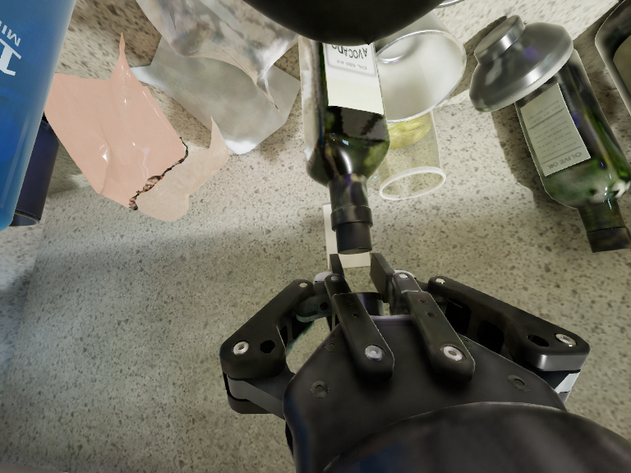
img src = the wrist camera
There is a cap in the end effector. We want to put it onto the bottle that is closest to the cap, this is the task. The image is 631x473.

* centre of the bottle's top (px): (354, 251)
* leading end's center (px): (359, 294)
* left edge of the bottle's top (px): (337, 253)
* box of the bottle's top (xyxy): [337, 248, 372, 254]
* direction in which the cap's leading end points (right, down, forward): [-0.02, -0.92, 0.39]
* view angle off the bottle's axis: 81°
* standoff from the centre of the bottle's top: 30.0 mm
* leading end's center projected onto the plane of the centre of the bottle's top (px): (355, 253)
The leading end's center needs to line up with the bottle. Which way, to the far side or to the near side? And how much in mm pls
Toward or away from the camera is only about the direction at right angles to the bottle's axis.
Can't tell exactly from this view: somewhere between 14.0 mm to the near side and 6.0 mm to the far side. A closer look or another angle would help.
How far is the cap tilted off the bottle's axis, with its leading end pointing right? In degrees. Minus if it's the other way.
1
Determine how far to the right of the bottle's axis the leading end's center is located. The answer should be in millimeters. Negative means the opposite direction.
0.1
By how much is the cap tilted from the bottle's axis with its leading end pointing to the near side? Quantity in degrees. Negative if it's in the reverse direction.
-10
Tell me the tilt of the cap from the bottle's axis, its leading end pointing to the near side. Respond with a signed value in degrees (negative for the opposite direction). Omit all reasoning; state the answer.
-10
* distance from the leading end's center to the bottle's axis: 7.4 mm
